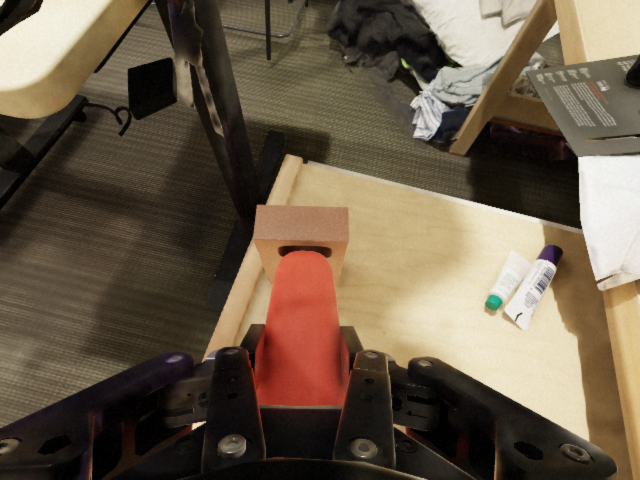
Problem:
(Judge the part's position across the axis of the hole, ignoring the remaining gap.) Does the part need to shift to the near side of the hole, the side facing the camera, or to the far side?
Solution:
far
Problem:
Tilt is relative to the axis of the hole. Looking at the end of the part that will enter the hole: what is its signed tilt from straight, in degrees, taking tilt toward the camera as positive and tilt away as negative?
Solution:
-13°
